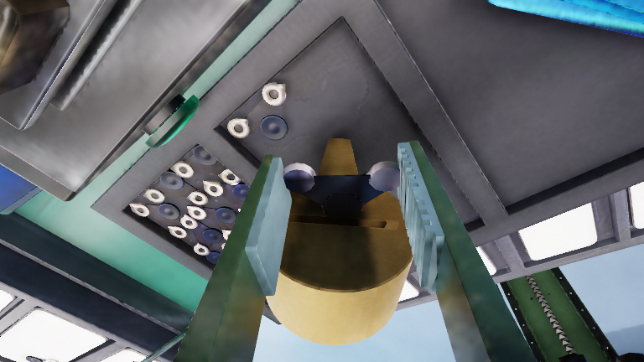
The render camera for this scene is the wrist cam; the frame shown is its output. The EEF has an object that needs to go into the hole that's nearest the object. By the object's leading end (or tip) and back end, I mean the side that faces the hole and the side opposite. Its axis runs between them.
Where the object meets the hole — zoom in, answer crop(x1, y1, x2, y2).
crop(250, 100, 440, 290)
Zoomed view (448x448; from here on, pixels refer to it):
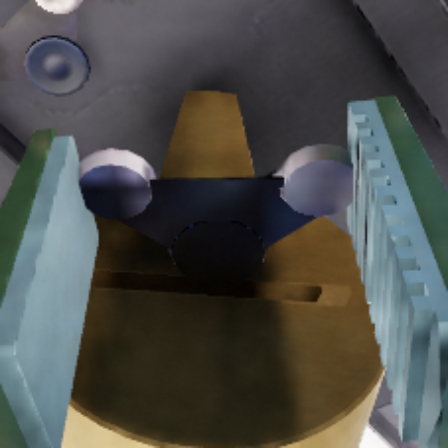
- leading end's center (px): [218, 281]
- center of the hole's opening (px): [205, 286]
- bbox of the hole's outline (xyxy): [86, 269, 323, 303]
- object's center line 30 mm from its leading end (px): [216, 156]
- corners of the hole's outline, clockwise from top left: [90, 269], [320, 285], [323, 303], [86, 286]
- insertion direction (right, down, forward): [-0.04, 0.80, 0.60]
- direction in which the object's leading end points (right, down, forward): [0.05, 0.75, 0.65]
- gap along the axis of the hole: 1.3 mm
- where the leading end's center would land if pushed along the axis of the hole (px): [217, 286]
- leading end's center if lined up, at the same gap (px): [205, 281]
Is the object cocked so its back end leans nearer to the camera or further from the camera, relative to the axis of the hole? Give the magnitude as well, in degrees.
nearer, 4°
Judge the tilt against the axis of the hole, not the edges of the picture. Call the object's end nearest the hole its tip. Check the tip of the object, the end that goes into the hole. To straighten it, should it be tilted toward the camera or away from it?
Toward the camera
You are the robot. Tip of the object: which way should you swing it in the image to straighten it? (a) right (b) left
b
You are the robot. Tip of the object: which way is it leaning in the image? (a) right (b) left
a
